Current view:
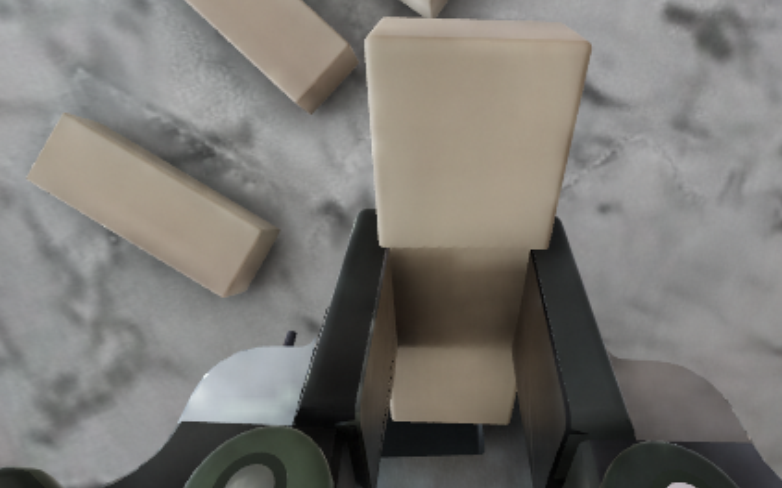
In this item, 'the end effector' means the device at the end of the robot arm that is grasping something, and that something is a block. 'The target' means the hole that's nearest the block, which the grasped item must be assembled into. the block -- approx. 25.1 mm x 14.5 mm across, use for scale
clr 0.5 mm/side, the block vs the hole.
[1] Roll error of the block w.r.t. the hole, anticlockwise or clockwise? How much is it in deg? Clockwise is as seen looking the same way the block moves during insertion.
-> 1 degree clockwise
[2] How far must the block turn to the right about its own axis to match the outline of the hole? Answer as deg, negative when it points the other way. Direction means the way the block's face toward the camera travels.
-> 1
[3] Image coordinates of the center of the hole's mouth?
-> [421, 421]
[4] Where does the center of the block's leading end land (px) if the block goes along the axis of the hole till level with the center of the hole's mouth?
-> [450, 400]
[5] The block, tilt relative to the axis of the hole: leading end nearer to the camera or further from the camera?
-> Further
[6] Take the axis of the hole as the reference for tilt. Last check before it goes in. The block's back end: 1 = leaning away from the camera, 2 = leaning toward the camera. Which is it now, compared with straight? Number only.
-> 2
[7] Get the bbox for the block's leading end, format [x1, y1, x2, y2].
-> [391, 364, 510, 426]
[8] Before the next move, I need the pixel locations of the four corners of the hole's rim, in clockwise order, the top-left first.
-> [367, 393], [478, 389], [485, 454], [356, 458]
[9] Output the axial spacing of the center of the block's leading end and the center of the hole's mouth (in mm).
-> 2
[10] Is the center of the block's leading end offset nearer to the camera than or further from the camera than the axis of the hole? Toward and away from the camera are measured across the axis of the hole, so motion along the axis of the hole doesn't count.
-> Further
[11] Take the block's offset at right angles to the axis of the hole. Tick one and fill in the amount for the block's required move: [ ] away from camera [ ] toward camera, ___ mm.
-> Toward camera, 5 mm
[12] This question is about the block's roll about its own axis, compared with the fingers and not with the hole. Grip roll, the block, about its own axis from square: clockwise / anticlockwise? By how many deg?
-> 1 degree anticlockwise
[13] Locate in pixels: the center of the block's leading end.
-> [450, 393]
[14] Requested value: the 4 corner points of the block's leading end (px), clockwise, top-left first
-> [397, 364], [502, 367], [510, 426], [391, 422]
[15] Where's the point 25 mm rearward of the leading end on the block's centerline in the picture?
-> [455, 316]
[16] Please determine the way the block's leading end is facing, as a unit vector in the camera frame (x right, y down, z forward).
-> [-0.02, 0.82, 0.57]
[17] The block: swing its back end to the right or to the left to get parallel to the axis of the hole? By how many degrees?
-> 4 degrees left
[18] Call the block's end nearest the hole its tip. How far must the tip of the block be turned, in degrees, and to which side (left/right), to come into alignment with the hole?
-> 4 degrees, right
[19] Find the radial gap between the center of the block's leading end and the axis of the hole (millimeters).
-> 8
